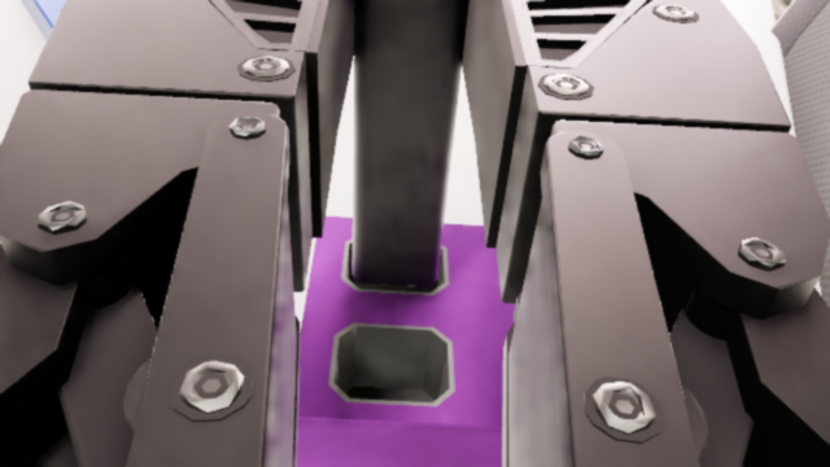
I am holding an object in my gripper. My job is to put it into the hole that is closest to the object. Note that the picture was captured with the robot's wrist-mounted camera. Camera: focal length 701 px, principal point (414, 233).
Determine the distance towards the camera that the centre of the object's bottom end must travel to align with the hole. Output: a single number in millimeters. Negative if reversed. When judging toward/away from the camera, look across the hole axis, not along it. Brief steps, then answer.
Lower end at (394, 271), hole at (395, 262)
Gap along the axis ≈ 1.5 mm
Pushed straight in, it lands at (394, 275)
Its miss has a component of 12.9 px nearer to the camera
Scale that way ≈ 2.73 px/mm
Offset = 12.9 / 2.73 = 4.7 mm
=> -4.7

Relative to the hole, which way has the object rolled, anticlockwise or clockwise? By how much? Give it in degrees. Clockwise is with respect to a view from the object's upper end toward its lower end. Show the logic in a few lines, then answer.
Across its lower end, its midline runs from (359, 269) to (430, 272)
Matched to the hole, that would run from (359, 269) to (430, 272)
So it's rolled about 0°
=> 0°

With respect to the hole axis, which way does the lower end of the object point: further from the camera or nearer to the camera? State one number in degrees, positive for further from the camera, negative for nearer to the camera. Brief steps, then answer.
If it were straight, the object would be seen about 48° from end-on
It's seen about 48° from end-on
Its upper end leans 48 - 48 = 0°
=> 0

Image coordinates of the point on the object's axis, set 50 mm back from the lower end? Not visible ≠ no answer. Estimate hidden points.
(406, 82)

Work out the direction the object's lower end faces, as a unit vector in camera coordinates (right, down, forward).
[-0.06, 0.78, 0.63]

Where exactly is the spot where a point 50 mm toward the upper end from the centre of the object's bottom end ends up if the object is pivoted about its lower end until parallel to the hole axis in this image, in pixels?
(410, 83)
